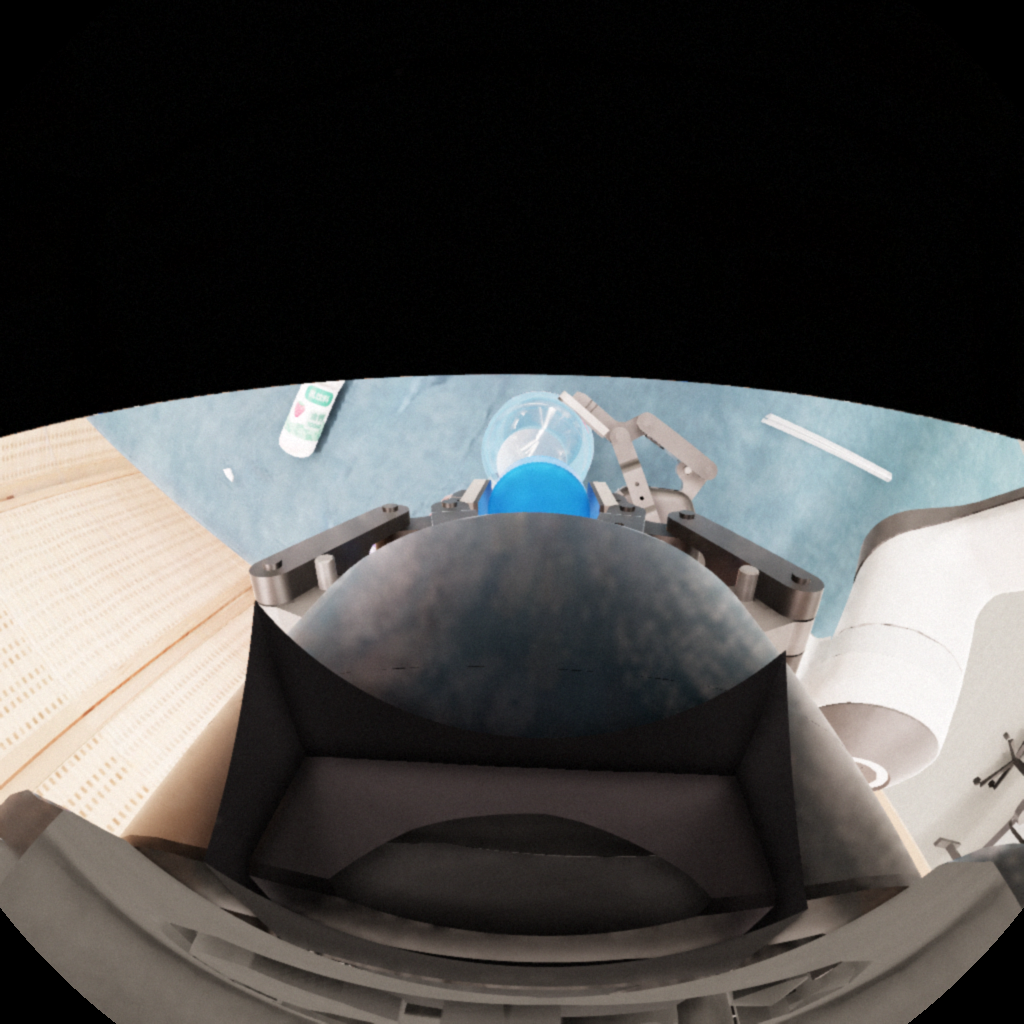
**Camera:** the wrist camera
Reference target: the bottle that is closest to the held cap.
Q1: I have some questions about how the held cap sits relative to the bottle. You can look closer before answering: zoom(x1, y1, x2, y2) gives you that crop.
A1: zoom(410, 400, 630, 620)
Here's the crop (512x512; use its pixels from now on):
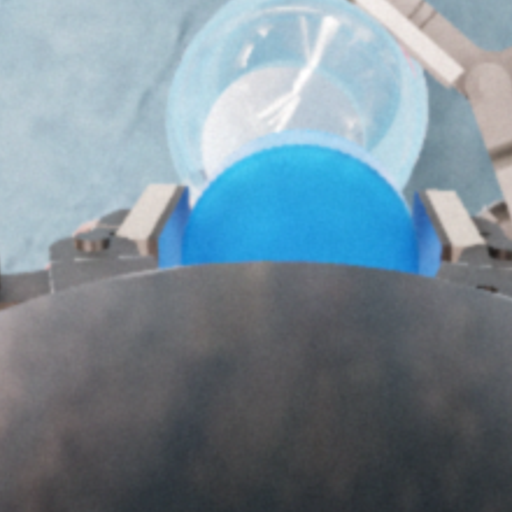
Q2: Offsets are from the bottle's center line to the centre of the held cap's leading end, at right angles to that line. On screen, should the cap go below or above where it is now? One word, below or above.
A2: above
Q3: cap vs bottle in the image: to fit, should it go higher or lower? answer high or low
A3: high
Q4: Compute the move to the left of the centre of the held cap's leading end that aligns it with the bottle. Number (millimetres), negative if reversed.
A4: 4.7
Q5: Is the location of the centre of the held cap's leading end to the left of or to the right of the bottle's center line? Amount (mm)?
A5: Right, 4.7 mm
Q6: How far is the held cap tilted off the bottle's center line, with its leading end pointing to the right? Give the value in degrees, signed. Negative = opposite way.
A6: -1
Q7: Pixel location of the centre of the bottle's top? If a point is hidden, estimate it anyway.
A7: [283, 148]
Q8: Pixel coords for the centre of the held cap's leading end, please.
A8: [301, 238]
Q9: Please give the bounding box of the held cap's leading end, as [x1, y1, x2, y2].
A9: [191, 129, 411, 342]
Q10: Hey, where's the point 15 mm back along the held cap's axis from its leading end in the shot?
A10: [300, 258]
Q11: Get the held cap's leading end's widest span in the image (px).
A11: 221 px
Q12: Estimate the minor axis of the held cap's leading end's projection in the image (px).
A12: 214 px
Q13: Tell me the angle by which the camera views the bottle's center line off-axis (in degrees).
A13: 9°
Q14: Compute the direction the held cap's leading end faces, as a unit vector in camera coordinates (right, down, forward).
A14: [0.07, -0.25, 0.97]
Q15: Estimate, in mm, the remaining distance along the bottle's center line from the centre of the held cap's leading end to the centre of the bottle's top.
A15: Can't tell exactly from nearly end-on: about 8 to 30 mm. A side view would settle it.
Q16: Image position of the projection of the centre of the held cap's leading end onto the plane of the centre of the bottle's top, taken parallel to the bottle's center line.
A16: [305, 210]
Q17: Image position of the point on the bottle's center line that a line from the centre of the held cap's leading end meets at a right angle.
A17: [276, 168]
